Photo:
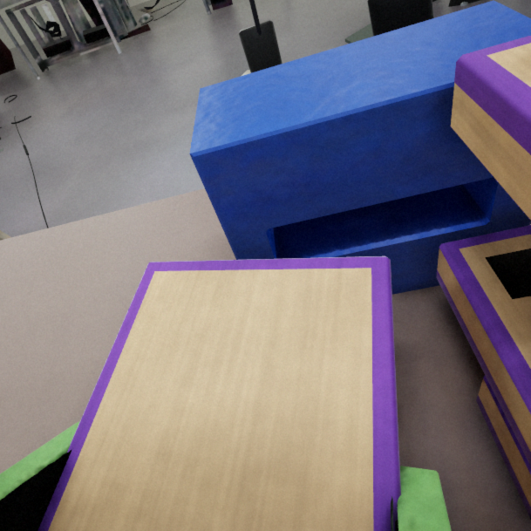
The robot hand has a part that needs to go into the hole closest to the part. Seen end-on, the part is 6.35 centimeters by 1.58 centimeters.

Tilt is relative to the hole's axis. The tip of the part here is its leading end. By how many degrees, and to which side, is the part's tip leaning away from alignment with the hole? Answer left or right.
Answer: 14 degrees, right
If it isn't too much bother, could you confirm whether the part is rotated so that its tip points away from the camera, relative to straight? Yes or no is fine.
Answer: No
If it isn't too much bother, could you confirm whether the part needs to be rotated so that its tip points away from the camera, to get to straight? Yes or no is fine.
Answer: Yes
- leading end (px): [263, 275]
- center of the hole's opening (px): [377, 226]
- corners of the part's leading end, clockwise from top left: [147, 259], [390, 253], [390, 292], [171, 291]
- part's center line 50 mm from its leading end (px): [220, 492]
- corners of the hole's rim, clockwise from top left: [265, 229], [499, 175], [489, 224], [278, 268]
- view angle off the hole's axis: 45°
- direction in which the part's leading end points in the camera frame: [0.18, -0.78, 0.60]
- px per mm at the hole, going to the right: 3.5
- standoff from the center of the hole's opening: 18 mm
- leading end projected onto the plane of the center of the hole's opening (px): [260, 230]
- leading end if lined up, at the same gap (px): [395, 270]
